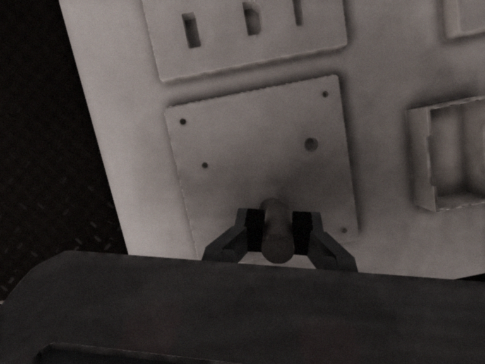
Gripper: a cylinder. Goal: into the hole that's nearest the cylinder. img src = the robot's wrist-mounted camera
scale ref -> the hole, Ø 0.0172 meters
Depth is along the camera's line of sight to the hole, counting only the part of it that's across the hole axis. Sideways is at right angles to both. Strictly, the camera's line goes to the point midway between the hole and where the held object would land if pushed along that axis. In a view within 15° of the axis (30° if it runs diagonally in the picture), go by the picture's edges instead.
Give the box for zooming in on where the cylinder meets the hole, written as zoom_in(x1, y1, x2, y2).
zoom_in(240, 190, 340, 290)
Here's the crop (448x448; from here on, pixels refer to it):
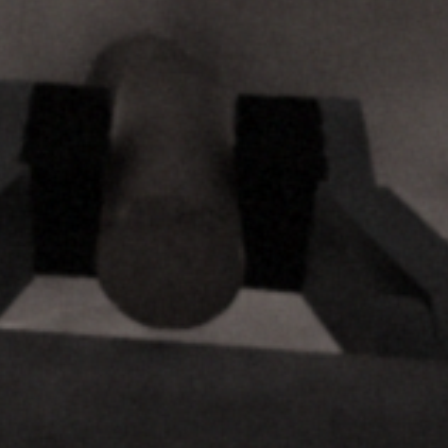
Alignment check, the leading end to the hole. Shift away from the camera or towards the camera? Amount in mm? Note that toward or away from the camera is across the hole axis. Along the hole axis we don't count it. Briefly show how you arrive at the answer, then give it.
Leading end at (171, 102), hole at (144, 89)
Gap along the axis ≈ 5.5 mm
Pushed straight in, it lands at (165, 92)
Its miss has a component of 13.4 px away from the camera
Scale that way ≈ 6.56 px/mm
Offset = 13.4 / 6.56 = 2.0 mm
So: 2.0 mm towards
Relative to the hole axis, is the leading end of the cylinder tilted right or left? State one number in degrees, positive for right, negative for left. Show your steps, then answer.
Leading end at (171, 102)
30 mm back along its center line: (170, 189)
If it were straight, that would be at (211, 169)
The difference has a component of 45.8 px left
At about 8.31 px/mm, that's 45.8 / 8.31 = 5.5 mm
Its tail end leans asin(5.5 / 30) = 11° that way, so its leading end points right
So: 11
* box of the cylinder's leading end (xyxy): [116, 50, 227, 154]
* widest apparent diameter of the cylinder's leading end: 112 px
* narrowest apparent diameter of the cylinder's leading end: 104 px
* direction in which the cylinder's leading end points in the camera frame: [0.12, -0.25, 0.96]
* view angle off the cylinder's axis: 20 degrees
